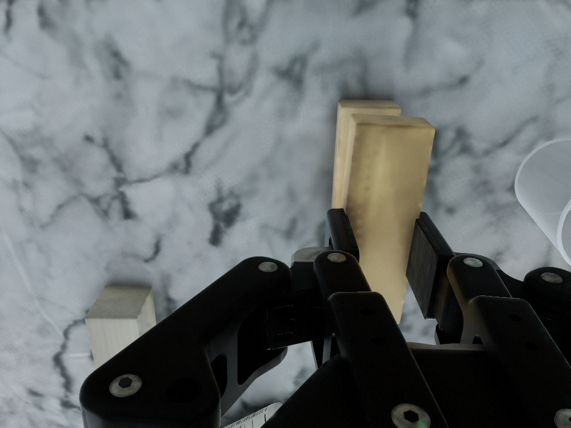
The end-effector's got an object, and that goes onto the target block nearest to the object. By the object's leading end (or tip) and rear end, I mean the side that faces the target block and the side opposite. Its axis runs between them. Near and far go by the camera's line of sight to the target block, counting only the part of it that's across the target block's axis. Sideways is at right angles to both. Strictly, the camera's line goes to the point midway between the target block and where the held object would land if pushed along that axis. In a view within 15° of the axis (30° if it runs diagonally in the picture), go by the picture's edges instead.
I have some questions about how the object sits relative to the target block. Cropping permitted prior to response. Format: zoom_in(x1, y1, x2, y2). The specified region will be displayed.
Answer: zoom_in(231, 0, 571, 340)
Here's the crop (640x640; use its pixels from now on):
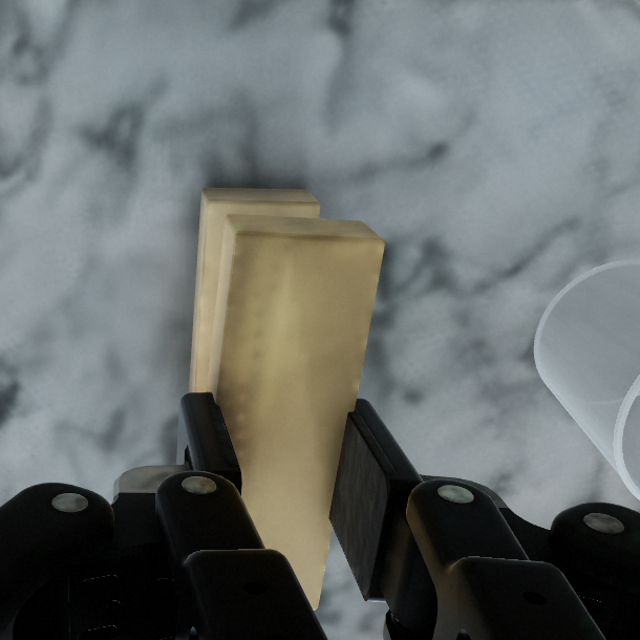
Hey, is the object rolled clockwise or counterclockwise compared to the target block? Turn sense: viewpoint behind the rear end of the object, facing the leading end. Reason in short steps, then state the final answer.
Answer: Across its leading end, its midline runs from [204, 403] to [331, 409]
Matched to the target block, that would run from [204, 405] to [331, 407]
So it's rolled about 2° clockwise
Final answer: Clockwise
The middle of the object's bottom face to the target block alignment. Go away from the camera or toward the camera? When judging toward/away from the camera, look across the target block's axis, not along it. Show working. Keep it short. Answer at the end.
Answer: Leading end at [267, 406], target block at [249, 360]
Gap along the axis ≈ 37.2 mm
Pushed straight on, it lands at [243, 338]
Its miss has a component of 22.5 px toward the camera
Scale that way ≈ 3.91 px/mm
Offset = 22.5 / 3.91 = 5.8 mm
Final answer: Away
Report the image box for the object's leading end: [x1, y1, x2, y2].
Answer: [186, 212, 364, 569]
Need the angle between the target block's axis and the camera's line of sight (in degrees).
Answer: 24°
